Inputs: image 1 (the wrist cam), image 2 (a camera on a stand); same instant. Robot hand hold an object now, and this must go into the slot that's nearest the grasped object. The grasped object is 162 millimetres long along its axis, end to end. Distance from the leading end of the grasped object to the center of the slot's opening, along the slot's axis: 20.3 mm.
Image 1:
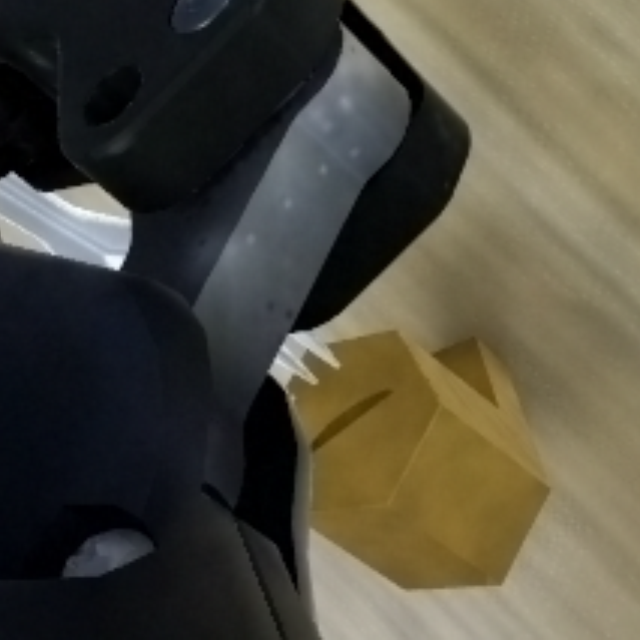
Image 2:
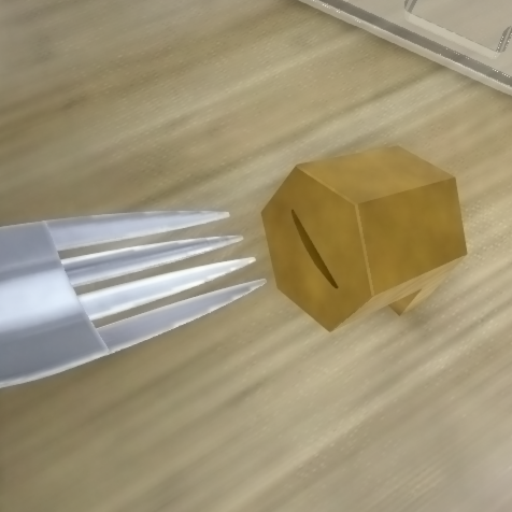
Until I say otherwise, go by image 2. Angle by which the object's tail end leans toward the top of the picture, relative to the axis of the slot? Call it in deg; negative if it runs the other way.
2

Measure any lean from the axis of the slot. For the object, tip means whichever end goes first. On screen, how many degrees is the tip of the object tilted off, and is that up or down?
2°, down

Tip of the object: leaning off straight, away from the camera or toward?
Away

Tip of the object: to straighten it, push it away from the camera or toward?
Toward

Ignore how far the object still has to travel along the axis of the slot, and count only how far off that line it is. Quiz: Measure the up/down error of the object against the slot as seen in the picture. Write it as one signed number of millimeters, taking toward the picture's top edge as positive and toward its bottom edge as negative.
+5.1 mm

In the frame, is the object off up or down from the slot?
up

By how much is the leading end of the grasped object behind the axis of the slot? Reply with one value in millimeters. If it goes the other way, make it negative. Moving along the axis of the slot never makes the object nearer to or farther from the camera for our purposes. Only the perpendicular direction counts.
-6.1

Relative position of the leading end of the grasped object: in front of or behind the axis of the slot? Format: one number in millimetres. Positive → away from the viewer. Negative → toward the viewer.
-6.1
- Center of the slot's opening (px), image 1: (344, 420)
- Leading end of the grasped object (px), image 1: (305, 392)
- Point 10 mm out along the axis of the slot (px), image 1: (313, 397)
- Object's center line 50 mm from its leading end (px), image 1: (135, 274)
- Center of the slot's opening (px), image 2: (312, 250)
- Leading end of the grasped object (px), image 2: (249, 247)
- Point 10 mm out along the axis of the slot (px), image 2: (279, 261)
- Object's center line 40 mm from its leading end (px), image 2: (46, 298)
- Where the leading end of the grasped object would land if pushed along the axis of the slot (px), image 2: (320, 226)
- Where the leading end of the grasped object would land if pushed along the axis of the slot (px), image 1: (369, 439)
